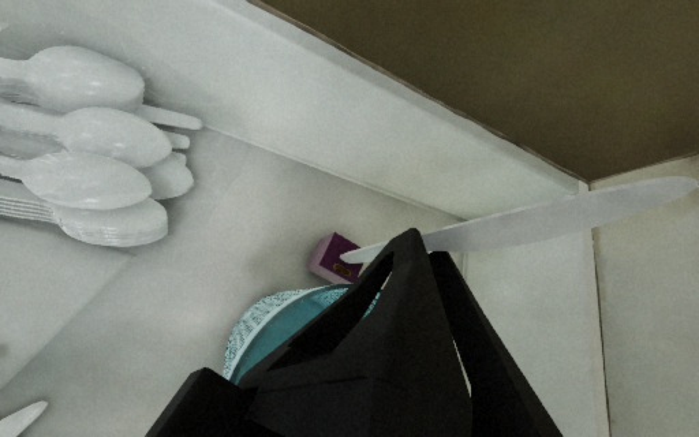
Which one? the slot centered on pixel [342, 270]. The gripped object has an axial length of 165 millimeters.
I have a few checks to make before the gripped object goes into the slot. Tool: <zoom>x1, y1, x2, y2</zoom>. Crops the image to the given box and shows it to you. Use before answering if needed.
<zoom>260, 170, 400, 310</zoom>
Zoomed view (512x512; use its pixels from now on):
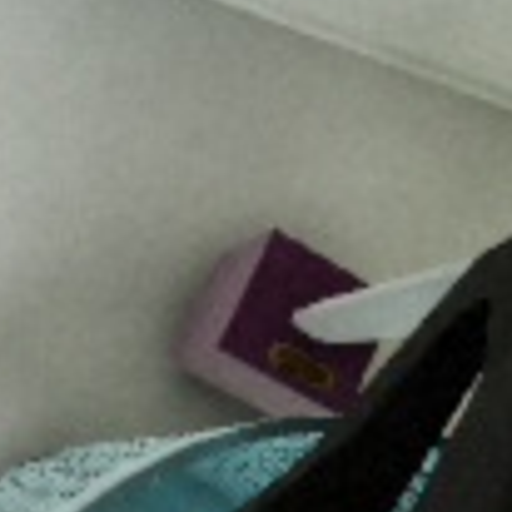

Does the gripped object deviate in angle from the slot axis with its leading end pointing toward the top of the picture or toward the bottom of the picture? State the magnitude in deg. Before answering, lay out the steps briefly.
Leading end at (308, 328)
30 mm back along its center line: (378, 315)
If it were straight, that would be at (379, 313)
The difference has a component of 2.1 px toward the bottom of the picture
At about 6.1 px/mm, that's 2.1 / 6.1 = 0.3 mm
Its rear end leans asin(0.3 / 30) = 1° that way, so its leading end points toward the top of the picture
Answer: Up, 1 deg

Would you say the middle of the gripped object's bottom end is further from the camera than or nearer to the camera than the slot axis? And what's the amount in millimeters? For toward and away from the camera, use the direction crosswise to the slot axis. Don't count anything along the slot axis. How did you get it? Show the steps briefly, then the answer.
Leading end at (308, 328), slot at (301, 366)
Gap along the axis ≈ 0.6 mm
Pushed straight in, it lands at (307, 328)
Its miss has a component of 11.9 px further from the camera
Scale that way ≈ 4.82 px/mm
Offset = 11.9 / 4.82 = 2.5 mm
Answer: Further, 2.5 mm
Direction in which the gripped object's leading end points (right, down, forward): [-0.40, 0.20, 0.89]
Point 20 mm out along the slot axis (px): (346, 360)
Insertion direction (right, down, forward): [-0.41, 0.21, 0.89]
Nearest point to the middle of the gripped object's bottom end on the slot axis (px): (303, 366)
